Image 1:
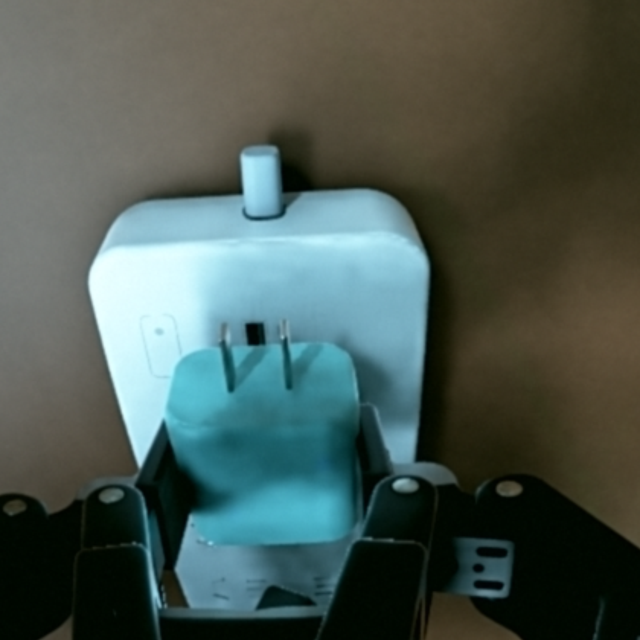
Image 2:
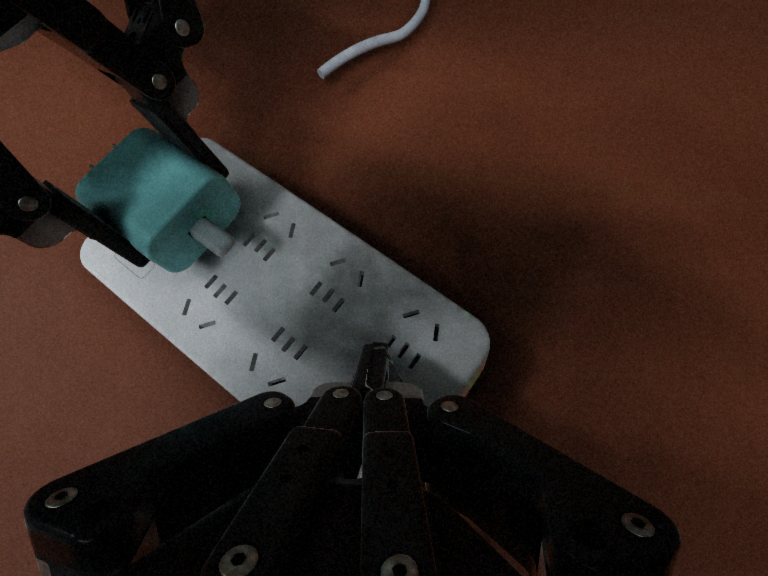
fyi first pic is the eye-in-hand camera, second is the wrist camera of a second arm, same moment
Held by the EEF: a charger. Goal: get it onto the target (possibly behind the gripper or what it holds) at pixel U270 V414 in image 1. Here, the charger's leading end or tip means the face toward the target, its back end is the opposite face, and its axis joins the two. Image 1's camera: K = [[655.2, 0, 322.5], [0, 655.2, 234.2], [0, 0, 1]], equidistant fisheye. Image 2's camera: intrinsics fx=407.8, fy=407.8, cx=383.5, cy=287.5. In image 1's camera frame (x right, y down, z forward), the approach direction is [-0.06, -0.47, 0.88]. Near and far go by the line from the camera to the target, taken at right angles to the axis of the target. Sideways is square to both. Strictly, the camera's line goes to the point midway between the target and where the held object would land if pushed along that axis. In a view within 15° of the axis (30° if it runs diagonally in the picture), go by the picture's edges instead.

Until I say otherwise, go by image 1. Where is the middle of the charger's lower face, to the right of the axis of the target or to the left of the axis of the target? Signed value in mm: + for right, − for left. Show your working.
Leading end at (269, 407), target at (270, 414)
Gap along the axis ≈ 11.8 mm
Pushed straight on, it lands at (270, 377)
Its miss has a component of 0.6 px left
Scale that way ≈ 3.58 px/mm
Offset = 0.6 / 3.58 = 0.2 mm
So: -0.2
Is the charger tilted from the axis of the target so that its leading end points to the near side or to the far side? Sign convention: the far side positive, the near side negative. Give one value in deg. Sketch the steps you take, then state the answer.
Leading end at (269, 407)
20 mm back along its center line: (268, 464)
If it were straight, that would be at (269, 464)
The difference has a component of 0.4 px to the far side
At about 2.8 px/mm, that's 0.4 / 2.8 = 0.1 mm
Its back end leans asin(0.1 / 20) = 0° that way
So: 0
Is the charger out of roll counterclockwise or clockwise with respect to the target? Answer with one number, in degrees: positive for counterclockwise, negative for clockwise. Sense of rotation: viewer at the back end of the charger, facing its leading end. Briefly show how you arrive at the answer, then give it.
Across its leading end, its midline runs from (203, 409) to (336, 403)
Matched to the target, that would run from (203, 409) to (336, 403)
So it's rolled about 0°
So: 0
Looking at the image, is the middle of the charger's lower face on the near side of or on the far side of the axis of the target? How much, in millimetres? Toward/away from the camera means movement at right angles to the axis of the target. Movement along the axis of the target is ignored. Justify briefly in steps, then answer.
Image 1: leading end at (269, 407), target at (270, 414)
Image 2: leading end at (181, 217), target at (213, 246)
Let g be the gap along the axis, d the offset away from image 1's camera, and s the offset to the right in image 1
s ≈ -0.2 mm
In image 1 it looks -1.9 mm out along the axis: 0.69 g + 0.73 d = -1.9
In image 2 it looks 18.1 mm out along the axis: 0.58 g - 0.81 d = 18.1
Solving: g = 11.9 mm, d = -13.8 mm
So: 13.8 mm to the near side
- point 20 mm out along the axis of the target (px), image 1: (269, 466)
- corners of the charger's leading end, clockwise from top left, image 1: (190, 345), (334, 338), (338, 458), (214, 464)
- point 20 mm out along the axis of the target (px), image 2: (191, 226)
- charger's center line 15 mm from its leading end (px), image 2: (161, 199)
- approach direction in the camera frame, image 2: [0.06, 0.33, 0.94]
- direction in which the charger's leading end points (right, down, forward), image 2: [0.06, 0.32, 0.95]
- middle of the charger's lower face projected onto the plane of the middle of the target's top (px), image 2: (194, 229)
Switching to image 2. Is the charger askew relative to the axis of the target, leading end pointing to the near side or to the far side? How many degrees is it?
0°
